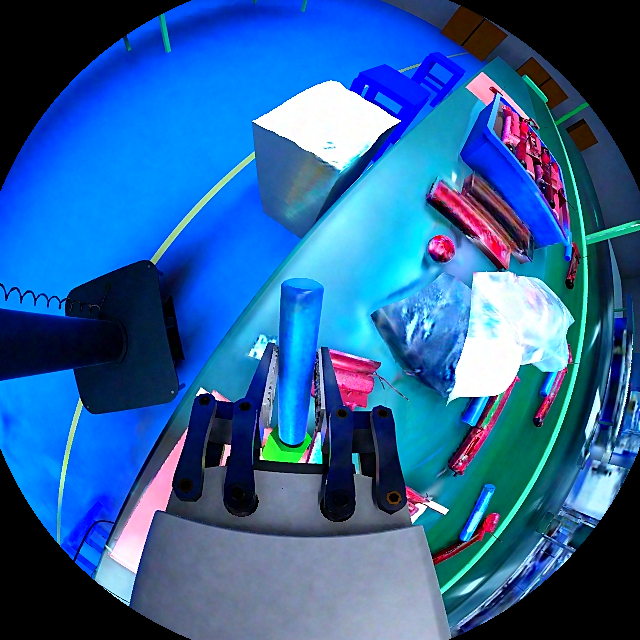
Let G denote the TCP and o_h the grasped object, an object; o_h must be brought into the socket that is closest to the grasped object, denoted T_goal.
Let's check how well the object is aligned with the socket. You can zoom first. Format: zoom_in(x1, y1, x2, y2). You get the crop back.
zoom_in(230, 370, 350, 490)
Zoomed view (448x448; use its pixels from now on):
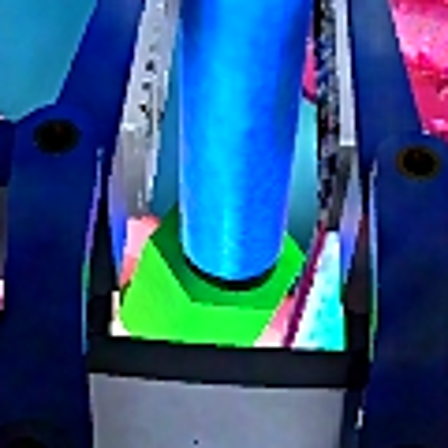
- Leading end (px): [232, 242]
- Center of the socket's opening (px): [228, 248]
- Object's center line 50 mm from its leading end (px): [240, 106]
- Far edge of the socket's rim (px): [245, 214]
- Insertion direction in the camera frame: [-0.34, 0.85, 0.40]
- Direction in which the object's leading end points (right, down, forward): [-0.11, 0.88, 0.46]
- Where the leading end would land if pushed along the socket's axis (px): [228, 249]
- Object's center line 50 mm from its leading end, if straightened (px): [297, 110]
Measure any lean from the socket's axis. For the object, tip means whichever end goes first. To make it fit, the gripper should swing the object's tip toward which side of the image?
Left
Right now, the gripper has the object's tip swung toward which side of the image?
Right
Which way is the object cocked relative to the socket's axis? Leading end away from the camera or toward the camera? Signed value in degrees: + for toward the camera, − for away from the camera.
-6
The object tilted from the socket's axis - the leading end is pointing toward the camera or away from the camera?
Away
